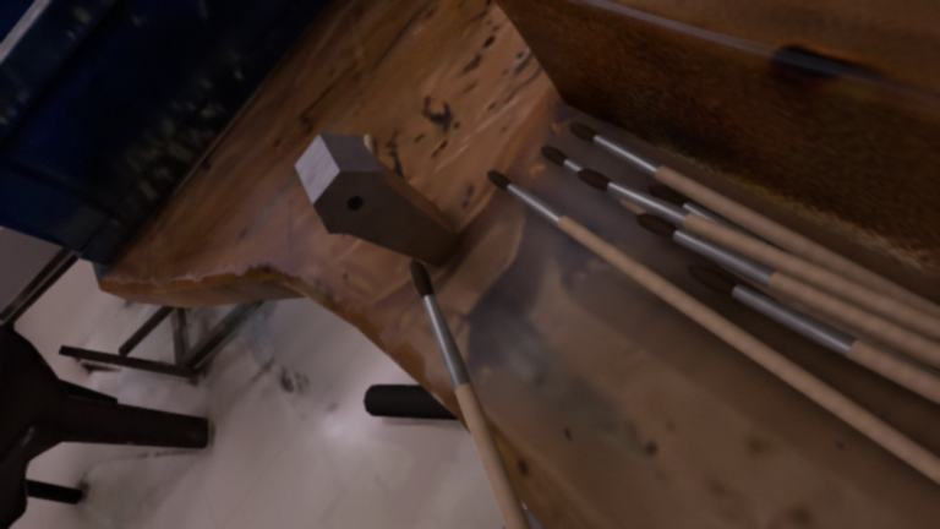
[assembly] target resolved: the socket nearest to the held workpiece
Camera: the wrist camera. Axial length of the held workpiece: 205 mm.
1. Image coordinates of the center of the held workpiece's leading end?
[412, 258]
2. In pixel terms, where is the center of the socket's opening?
[355, 203]
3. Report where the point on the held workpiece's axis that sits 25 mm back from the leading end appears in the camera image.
[434, 314]
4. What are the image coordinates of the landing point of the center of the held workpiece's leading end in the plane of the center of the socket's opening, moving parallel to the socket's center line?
[380, 204]
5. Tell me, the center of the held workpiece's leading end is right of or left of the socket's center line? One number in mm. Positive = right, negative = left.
8.3
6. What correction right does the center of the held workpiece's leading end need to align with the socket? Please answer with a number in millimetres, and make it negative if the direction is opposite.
-8.3
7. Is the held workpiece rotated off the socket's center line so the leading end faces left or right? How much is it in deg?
7 deg right
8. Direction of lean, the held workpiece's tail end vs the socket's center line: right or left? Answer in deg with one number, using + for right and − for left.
-7
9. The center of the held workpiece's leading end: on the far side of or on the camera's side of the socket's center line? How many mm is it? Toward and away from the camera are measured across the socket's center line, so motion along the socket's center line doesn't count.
6.5 mm to the far side
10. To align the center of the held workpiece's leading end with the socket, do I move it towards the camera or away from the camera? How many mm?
6.5 mm towards
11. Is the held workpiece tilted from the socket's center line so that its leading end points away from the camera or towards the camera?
Towards
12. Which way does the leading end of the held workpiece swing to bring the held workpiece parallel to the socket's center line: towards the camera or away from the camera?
Away
